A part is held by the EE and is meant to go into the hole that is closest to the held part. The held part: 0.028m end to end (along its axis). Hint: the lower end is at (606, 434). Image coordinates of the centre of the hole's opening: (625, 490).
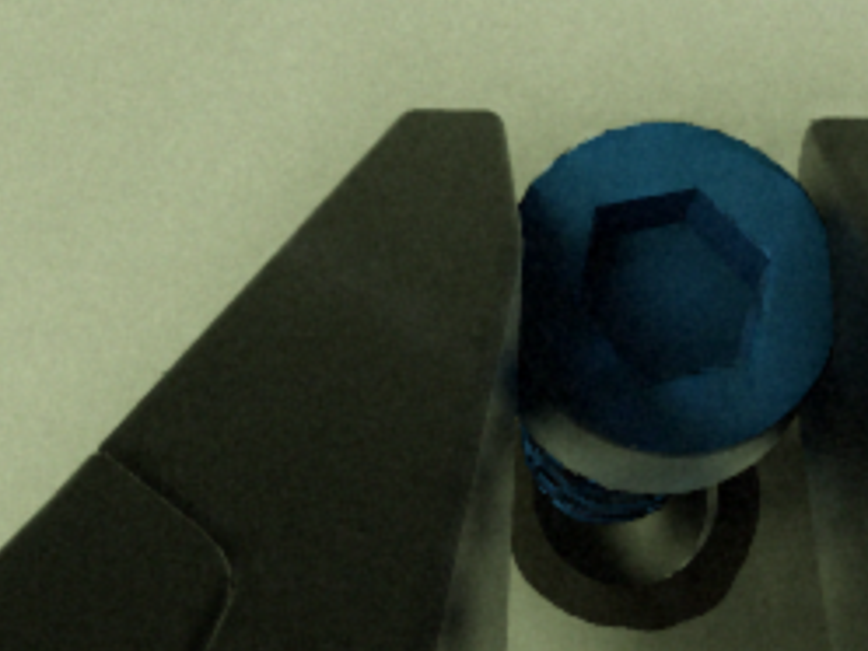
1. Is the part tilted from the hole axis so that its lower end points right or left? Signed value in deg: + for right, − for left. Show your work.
Lower end at (606, 434)
20 mm back along its center line: (649, 334)
If it were straight, that would be at (618, 402)
The difference has a component of 33.2 px right
At about 25.04 px/mm, that's 33.2 / 25.04 = 1.3 mm
Its top leans asin(1.3 / 20) = 4° that way, so its lower end points left
=> -4

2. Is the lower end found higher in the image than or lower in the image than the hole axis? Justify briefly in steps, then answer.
Lower end at (606, 434), hole at (625, 490)
Gap along the axis ≈ 2.0 mm
Pushed straight in, it lands at (605, 437)
Its miss has a component of 52.6 px toward the top of the picture
Scale that way ≈ 21.56 px/mm
Offset = 52.6 / 21.56 = 2.4 mm
=> Higher

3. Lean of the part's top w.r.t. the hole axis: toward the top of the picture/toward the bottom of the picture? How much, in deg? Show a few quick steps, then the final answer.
Lower end at (606, 434)
20 mm back along its center line: (649, 334)
If it were straight, that would be at (618, 402)
The difference has a component of 69.3 px toward the top of the picture
At about 25.35 px/mm, that's 69.3 / 25.35 = 2.7 mm
Its top leans asin(2.7 / 20) = 8° that way, so its lower end points toward the bottom of the picture
=> 8° up
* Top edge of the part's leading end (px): (603, 346)
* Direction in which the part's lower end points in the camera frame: [0.00, 0.41, 0.91]
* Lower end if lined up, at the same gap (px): (626, 488)
